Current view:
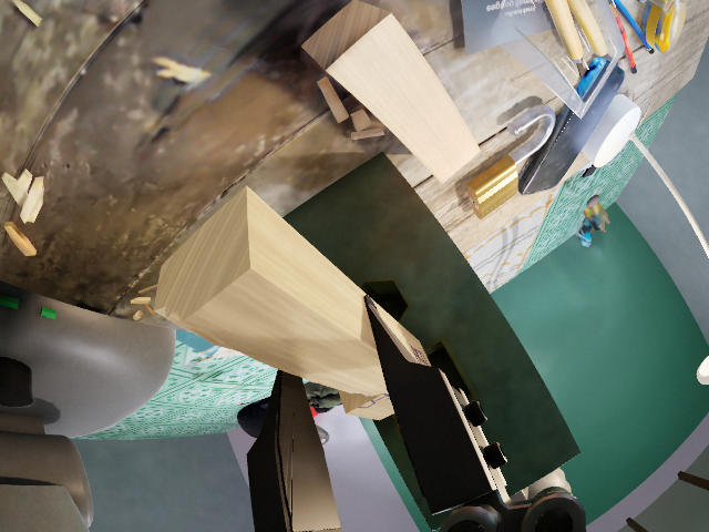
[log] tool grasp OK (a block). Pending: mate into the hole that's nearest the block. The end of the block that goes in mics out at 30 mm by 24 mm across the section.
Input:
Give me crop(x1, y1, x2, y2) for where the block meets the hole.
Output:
crop(190, 162, 560, 532)
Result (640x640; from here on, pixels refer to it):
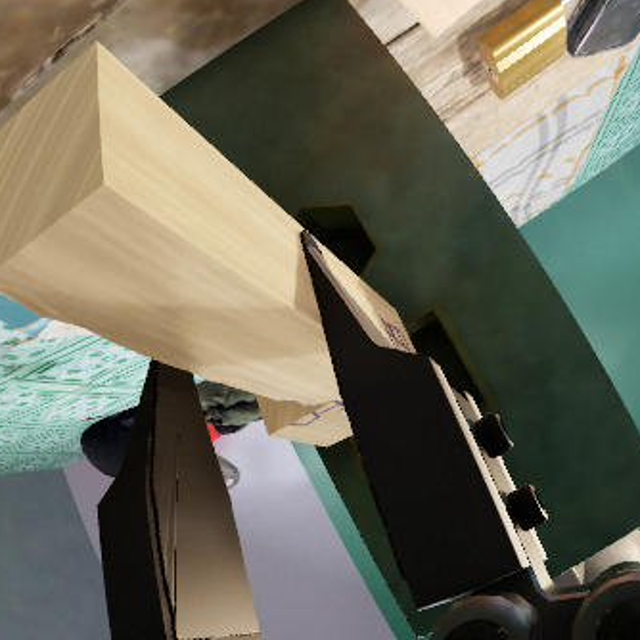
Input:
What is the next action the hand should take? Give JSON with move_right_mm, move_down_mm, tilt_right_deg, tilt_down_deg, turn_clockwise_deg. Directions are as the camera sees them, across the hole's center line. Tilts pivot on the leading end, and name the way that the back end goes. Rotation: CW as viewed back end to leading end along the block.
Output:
{"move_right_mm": 8.5, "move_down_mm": 4.0, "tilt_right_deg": 10, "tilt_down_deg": 12, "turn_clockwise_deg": -1}
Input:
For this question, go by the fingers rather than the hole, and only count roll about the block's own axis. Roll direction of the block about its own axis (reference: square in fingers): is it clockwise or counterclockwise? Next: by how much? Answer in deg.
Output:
0 degrees
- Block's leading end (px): (362, 378)
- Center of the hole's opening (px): (400, 392)
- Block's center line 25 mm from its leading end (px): (316, 357)
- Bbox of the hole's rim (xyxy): [316, 309, 488, 471]
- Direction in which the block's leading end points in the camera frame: [0.50, 0.49, 0.72]
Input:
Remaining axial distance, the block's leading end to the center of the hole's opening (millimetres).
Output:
Unclear from nearly end-on: about 0 to 15 mm. A side view would settle it.
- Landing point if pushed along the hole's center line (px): (367, 378)
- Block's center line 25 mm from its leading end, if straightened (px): (336, 381)
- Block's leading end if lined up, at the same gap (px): (396, 394)
